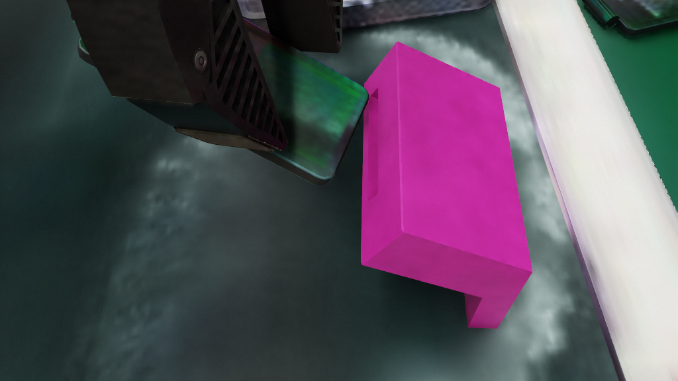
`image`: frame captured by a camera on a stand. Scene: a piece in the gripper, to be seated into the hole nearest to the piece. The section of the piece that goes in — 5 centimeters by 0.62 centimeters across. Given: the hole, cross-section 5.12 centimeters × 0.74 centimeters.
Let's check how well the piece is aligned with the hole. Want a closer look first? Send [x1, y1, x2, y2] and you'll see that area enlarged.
[200, 30, 430, 260]
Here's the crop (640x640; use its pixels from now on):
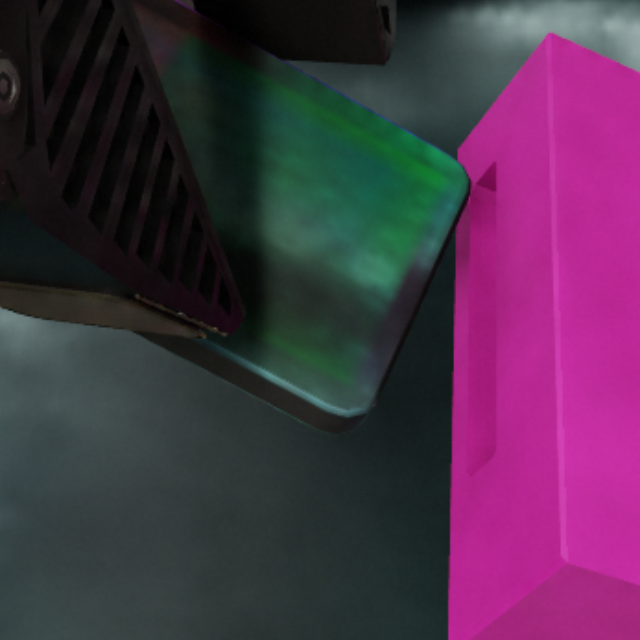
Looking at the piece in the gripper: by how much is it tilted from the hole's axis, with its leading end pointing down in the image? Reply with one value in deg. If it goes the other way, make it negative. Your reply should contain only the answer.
9
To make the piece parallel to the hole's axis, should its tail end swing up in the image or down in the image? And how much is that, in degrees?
Down, 9°
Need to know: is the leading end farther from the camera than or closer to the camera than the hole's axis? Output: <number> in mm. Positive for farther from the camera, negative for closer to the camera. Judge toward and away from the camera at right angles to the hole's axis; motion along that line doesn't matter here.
-1
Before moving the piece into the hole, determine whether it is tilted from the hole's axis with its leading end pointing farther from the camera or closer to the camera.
Closer
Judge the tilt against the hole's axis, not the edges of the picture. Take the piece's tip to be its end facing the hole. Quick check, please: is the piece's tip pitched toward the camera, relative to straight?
Yes
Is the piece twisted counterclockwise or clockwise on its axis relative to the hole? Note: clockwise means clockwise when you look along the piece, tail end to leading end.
Clockwise
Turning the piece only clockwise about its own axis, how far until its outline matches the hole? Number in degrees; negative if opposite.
-3
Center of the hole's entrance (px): [482, 310]
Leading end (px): [419, 302]
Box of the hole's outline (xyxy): [466, 158, 496, 481]
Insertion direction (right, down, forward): [0.89, 0.29, 0.36]
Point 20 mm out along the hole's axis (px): [349, 261]
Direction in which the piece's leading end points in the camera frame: [0.87, 0.47, 0.12]
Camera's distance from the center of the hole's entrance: 20.3 cm
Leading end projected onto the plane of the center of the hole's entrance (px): [479, 324]
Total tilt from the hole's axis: 17°
